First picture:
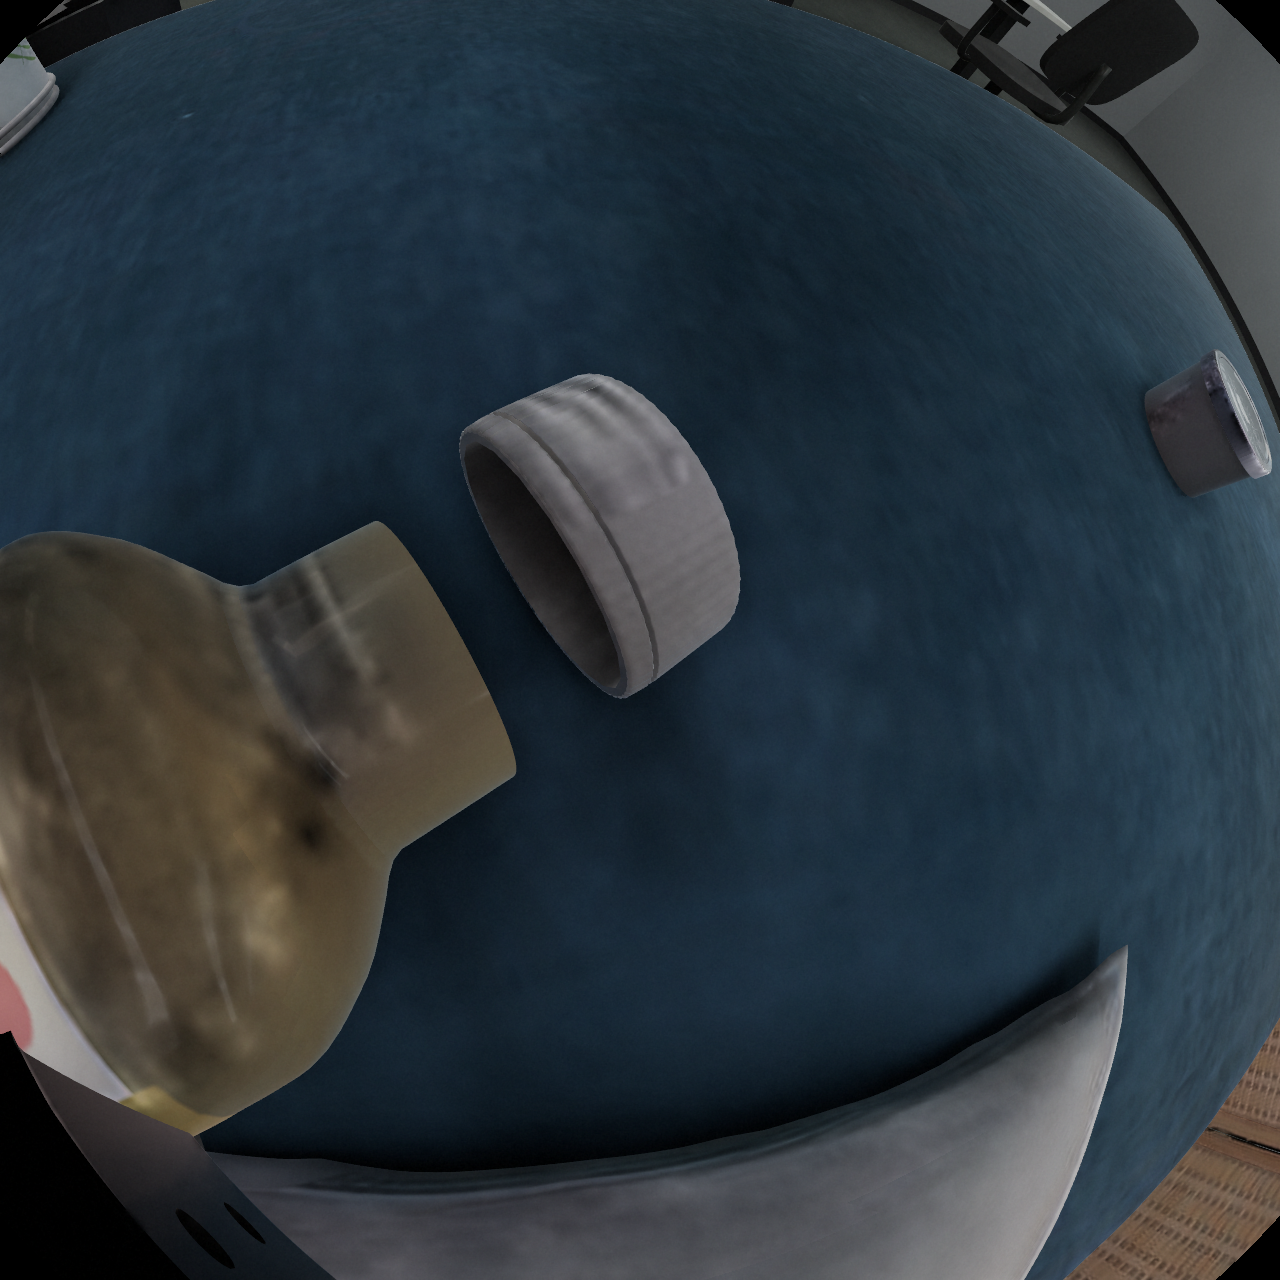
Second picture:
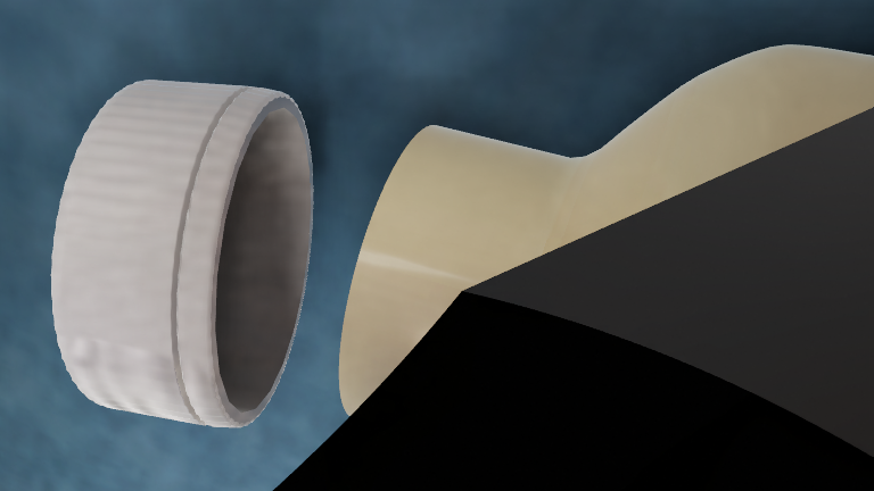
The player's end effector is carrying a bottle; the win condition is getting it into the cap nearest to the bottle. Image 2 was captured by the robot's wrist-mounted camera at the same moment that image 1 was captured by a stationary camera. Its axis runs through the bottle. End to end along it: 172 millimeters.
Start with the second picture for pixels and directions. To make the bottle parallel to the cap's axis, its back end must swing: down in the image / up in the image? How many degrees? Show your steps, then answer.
Leading end at (400, 272)
10 mm back along its center line: (482, 295)
If it were straight, that would be at (486, 283)
The difference has a component of 12.7 px down in the image
At about 8.79 px/mm, that's 12.7 / 8.79 = 1.4 mm
Its back end leans asin(1.4 / 10) = 8° that way, so its leading end points up in the image
So: up, 8°
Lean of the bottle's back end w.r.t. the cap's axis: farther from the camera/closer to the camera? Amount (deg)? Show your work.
Leading end at (400, 272)
10 mm back along its center line: (482, 295)
If it were straight, that would be at (486, 283)
The difference has a component of 0.6 px closer to the camera
At about 0.58 px/mm, that's 0.6 / 0.58 = 1.0 mm
Its back end leans asin(1.0 / 10) = 6° that way, so its leading end points farther from the camera
So: closer, 6°
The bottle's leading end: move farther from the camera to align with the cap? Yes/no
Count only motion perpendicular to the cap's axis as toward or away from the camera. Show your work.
The second picture: leading end at (400, 272), cap at (269, 260)
The first picture: leading end at (435, 653), cap at (535, 568)
Let g be the gap along the axis, d the offset away from the second picture's camera, and s the offset downward in the second picture
s ≈ -0.5 mm
In the second picture it looks 15.0 mm out along the axis: 0.96 g + 0.28 d = 15.0
In the first picture it looks 2.2 mm across the axis (down is positive): -0.53 d - 0.85 s = 2.2
Solving: g = 16.6 mm, d = -3.3 mm
So: yes
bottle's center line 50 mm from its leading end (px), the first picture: (105, 857)
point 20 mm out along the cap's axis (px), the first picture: (403, 652)
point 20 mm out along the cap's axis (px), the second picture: (432, 280)
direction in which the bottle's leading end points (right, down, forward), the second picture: [-0.94, -0.26, 0.23]
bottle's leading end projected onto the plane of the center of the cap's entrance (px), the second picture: (262, 255)
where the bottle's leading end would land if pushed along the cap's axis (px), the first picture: (548, 581)
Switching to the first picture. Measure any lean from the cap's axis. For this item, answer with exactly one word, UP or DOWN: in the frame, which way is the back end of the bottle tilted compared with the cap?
UP
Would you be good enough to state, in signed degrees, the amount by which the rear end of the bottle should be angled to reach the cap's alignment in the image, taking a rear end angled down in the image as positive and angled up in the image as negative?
+4°
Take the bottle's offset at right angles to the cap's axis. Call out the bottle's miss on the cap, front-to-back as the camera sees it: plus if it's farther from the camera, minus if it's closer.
-2.6 mm
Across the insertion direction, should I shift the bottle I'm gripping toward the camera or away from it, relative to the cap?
I should shift it away from the camera.
